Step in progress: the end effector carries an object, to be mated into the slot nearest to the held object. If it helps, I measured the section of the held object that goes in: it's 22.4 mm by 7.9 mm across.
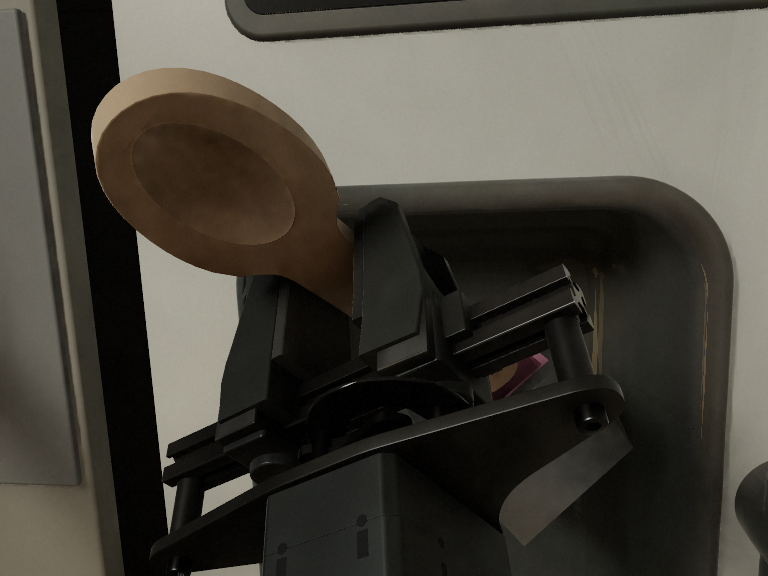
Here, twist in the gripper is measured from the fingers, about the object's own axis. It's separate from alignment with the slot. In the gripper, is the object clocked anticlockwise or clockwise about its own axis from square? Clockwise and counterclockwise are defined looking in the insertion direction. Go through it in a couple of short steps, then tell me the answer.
Across its leading end, its midline runs from (481, 388) to (509, 369)
Square in the fingers, that would run from (479, 384) to (510, 372)
So it's rolled about 12° anticlockwise
So: anticlockwise
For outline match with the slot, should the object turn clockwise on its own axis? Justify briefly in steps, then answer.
Across its leading end, its midline runs from (481, 388) to (509, 369)
Matched to the slot, that would run from (483, 391) to (506, 365)
So it's rolled about 16° clockwise
So: no
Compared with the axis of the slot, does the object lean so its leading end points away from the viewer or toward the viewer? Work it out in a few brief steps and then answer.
If it were straight, the object would be seen about 50° from end-on
It's seen about 30° from end-on
Its back end leans 50 - 30 = 20° toward the viewer, so its leading end points away from the viewer
So: away
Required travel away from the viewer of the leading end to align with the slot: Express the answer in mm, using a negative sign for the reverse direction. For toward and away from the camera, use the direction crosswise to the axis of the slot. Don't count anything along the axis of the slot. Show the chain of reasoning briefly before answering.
Leading end at (495, 378), slot at (507, 381)
Gap along the axis ≈ 7.1 mm
Pushed straight in, it lands at (505, 391)
Its miss has a component of 7.0 px toward the viewer
Scale that way ≈ 2.03 px/mm
Offset = 7.0 / 2.03 = 3.4 mm
So: 3.4
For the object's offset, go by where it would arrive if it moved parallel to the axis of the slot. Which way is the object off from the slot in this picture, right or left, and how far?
Left, 2.8 mm
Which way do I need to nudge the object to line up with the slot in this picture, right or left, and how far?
Right, 2.8 mm
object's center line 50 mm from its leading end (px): (418, 324)
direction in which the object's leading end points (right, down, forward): [0.53, 0.39, 0.75]
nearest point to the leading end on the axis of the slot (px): (497, 368)
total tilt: 22°
